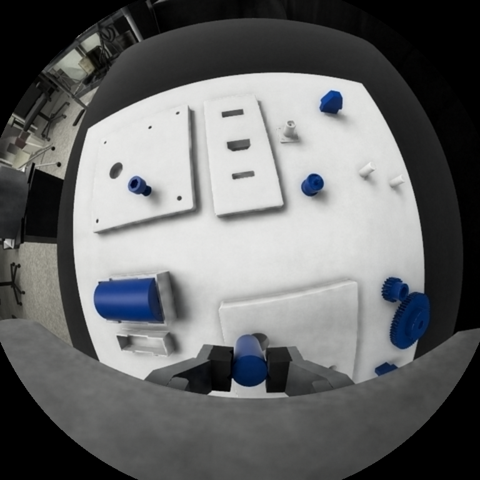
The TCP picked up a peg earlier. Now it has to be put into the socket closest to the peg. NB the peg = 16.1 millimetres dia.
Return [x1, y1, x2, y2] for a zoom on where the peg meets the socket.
[190, 300, 310, 420]
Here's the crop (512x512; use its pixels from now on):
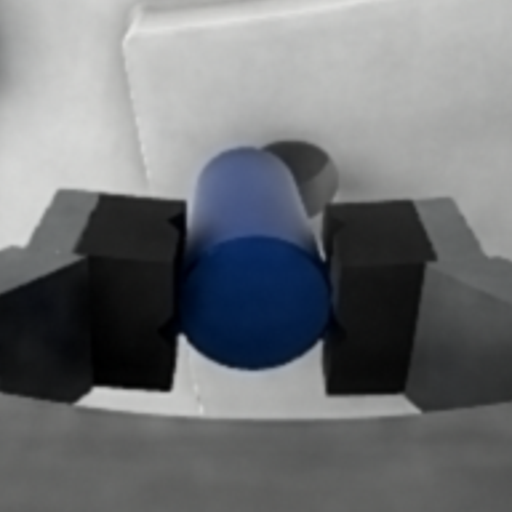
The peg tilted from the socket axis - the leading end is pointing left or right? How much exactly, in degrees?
2.3 degrees left
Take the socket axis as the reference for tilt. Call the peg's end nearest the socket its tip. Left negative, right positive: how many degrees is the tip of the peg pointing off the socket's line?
-2.3°
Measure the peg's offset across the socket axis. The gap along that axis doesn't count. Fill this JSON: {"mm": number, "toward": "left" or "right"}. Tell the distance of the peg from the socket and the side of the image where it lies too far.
{"mm": 7.2, "toward": "left"}
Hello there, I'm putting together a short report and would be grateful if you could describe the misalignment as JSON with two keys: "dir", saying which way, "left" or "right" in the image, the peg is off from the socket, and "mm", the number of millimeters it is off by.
{"dir": "left", "mm": 7.2}
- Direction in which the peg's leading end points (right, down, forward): [0.02, 0.32, 0.95]
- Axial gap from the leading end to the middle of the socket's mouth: 5.8 mm
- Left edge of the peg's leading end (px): (195, 194)
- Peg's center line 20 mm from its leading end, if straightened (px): (243, 261)
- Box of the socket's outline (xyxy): [239, 141, 339, 223]
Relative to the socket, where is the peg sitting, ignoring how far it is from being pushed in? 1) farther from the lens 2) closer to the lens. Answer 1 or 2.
2
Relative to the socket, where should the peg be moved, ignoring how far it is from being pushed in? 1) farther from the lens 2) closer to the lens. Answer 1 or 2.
1
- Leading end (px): (245, 193)
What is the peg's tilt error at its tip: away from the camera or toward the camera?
The tip is off by 15.5° away from the camera.
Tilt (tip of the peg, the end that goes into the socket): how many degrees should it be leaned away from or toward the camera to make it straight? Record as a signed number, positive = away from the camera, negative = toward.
-15.5°
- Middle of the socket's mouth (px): (289, 183)
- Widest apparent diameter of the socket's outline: 100 px
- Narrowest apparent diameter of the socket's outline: 82 px
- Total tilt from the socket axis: 15.7 degrees
